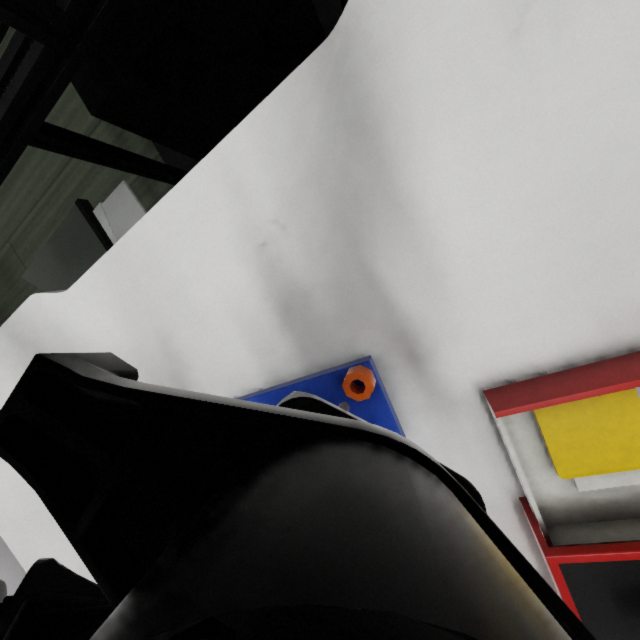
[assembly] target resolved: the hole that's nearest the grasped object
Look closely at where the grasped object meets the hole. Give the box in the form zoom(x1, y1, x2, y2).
zoom(300, 330, 400, 430)
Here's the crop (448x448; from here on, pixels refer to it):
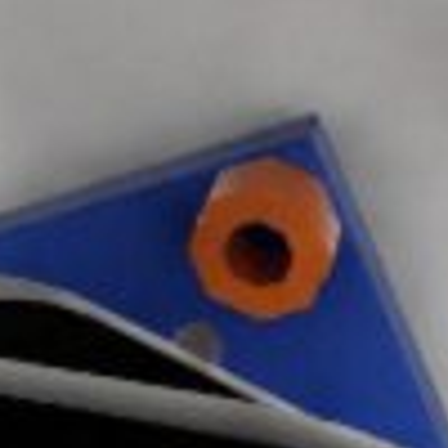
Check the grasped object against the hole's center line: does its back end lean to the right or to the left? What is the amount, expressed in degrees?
Unclear from this view: somewhere between 14 deg left and 14 deg right. A closer look or another angle would help.
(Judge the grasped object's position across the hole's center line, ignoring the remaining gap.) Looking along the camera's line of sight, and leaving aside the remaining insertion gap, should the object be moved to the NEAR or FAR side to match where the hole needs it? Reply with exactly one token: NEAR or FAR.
NEAR
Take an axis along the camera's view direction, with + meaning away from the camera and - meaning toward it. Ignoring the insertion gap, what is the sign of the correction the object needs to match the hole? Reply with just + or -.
-
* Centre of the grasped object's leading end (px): (201, 331)
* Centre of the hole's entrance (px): (258, 254)
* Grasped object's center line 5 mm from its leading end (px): (195, 350)
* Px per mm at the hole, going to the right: 6.9
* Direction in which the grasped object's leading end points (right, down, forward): [0.24, -0.24, 0.94]
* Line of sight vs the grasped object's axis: 32 deg
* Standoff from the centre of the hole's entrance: 10.8 mm
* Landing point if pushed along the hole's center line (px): (216, 294)
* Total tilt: 3 deg
